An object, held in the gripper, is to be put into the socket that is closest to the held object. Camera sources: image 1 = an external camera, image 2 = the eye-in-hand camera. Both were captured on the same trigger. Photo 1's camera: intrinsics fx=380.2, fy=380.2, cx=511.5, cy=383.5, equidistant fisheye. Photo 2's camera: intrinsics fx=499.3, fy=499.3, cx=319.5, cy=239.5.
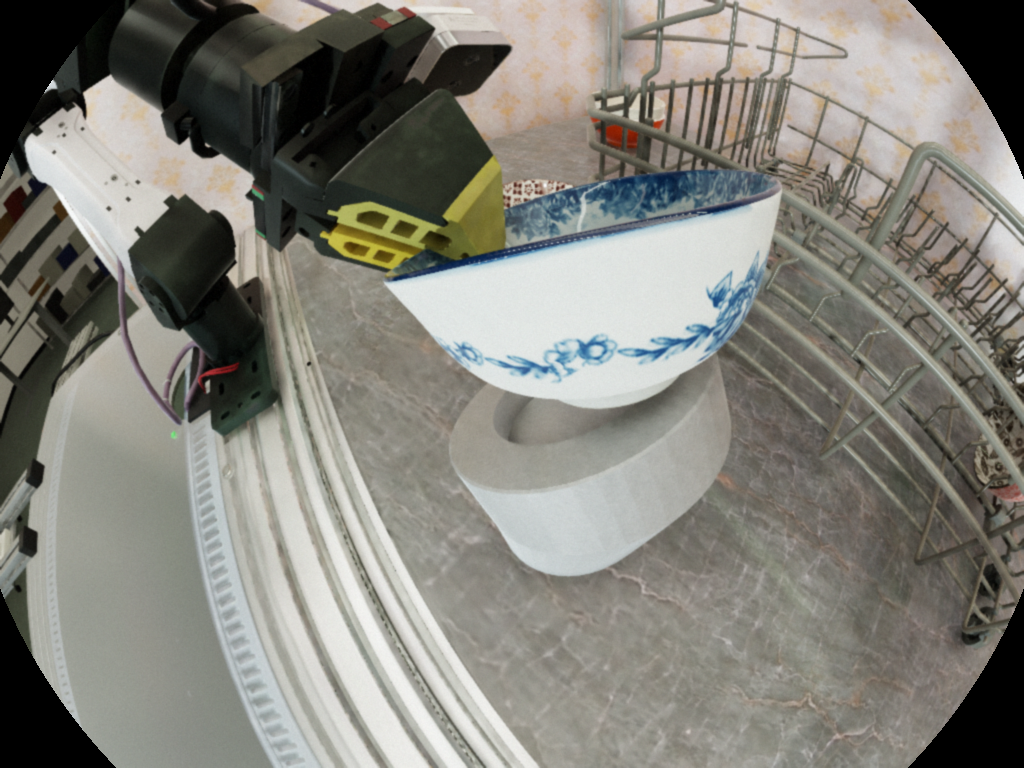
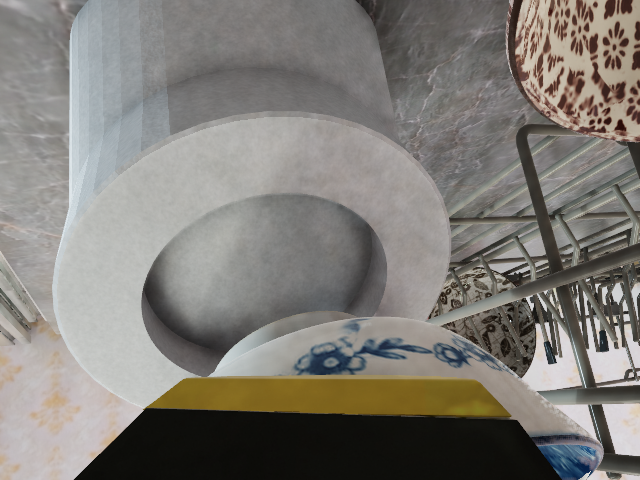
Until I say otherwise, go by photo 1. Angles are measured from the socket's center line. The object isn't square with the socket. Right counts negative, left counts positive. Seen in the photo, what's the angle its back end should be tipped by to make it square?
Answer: 8°
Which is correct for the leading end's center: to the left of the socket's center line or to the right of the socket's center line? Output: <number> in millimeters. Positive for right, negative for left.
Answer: 16.5
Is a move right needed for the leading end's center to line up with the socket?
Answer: No
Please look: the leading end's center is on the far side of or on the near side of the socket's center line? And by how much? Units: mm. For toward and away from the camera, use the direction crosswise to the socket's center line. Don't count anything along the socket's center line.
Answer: Near side, 13.4 mm
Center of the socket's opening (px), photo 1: [573, 382]
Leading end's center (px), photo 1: [614, 365]
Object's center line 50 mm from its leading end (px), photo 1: [578, 221]
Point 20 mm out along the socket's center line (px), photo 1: [551, 338]
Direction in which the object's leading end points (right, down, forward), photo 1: [0.31, 0.82, 0.48]
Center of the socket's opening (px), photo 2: [271, 300]
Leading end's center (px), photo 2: [294, 362]
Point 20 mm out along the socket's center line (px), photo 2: [286, 353]
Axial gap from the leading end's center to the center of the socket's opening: 6.4 mm
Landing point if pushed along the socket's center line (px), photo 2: [290, 346]
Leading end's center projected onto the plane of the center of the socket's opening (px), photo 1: [620, 380]
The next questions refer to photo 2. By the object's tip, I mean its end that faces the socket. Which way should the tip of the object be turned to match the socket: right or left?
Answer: Right
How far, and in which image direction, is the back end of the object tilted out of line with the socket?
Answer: 3° to the right
